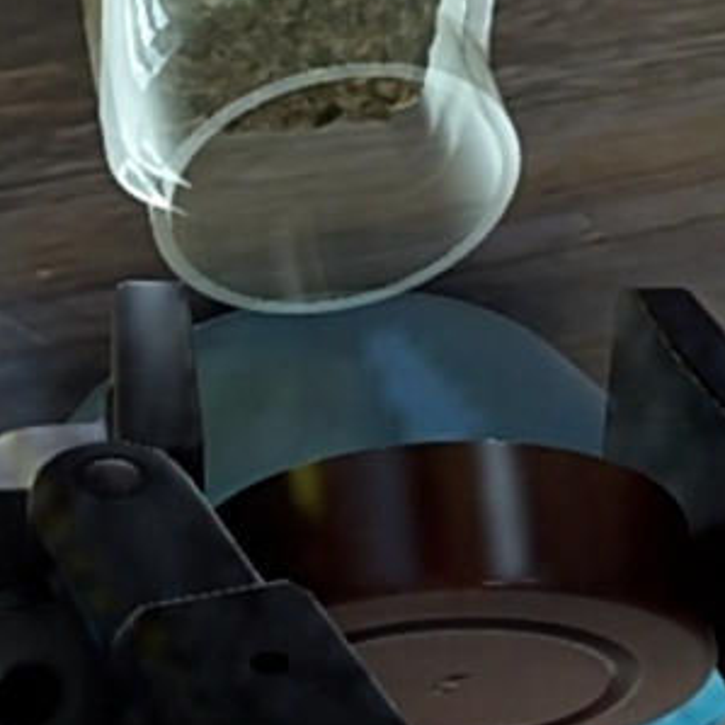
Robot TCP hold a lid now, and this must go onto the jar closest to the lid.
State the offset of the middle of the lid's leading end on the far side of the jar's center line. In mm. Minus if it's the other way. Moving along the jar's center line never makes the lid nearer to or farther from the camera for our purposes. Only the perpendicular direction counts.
+6.1
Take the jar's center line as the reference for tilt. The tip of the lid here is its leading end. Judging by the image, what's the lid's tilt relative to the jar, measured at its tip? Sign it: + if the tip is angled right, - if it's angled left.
9°
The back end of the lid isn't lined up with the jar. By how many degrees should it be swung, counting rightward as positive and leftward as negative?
+9°
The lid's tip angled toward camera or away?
toward
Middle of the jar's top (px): (336, 197)
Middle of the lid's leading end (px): (431, 551)
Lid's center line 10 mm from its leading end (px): (445, 661)
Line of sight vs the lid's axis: 67°
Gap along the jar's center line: 37.7 mm
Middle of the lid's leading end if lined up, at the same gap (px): (427, 518)
